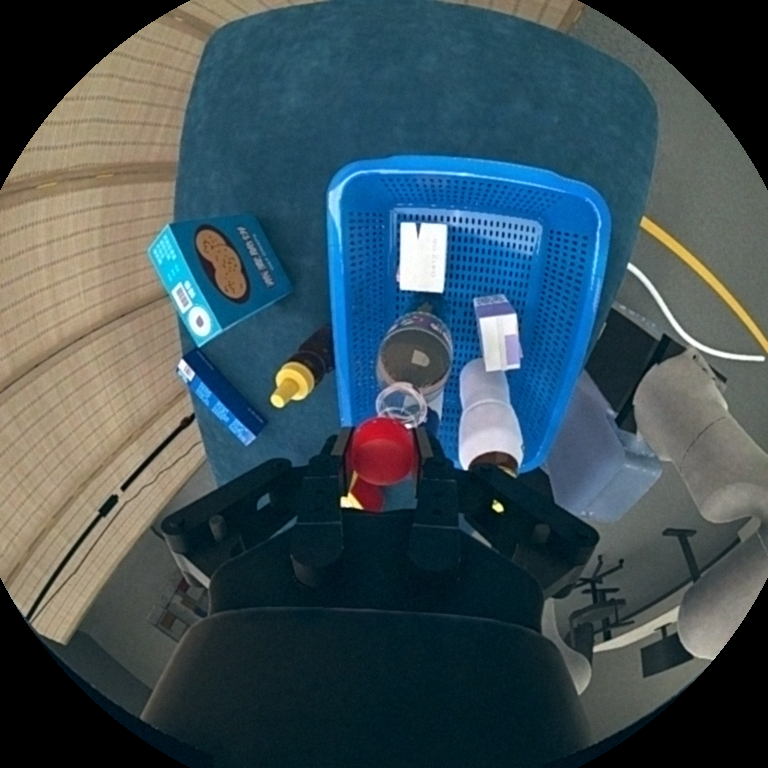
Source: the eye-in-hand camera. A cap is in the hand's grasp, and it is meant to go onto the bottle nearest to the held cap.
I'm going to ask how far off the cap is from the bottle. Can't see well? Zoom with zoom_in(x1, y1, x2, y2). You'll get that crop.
zoom_in(300, 370, 430, 500)
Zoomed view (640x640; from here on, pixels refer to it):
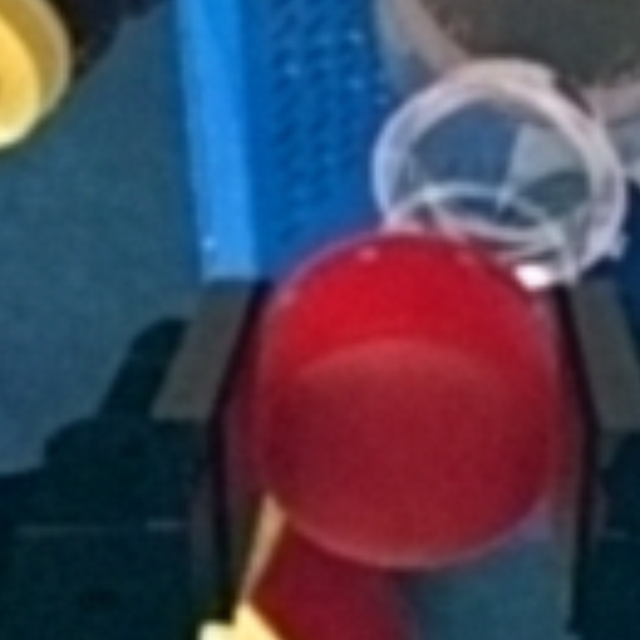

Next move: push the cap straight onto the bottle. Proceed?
No. Swing the cap's rear end 9 degrees left and 12 degrees farther from the camera, pivoting on its leading end. Move the cap 4.0 mm right and 7.1 mm farther from the camera. Then push it straight on.
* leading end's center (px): [408, 360]
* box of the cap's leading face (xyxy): [261, 231, 555, 475]
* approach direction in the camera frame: [0.21, -0.50, 0.84]
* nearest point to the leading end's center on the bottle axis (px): [430, 416]
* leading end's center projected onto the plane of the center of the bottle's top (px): [456, 213]
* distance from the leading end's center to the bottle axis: 8.2 mm
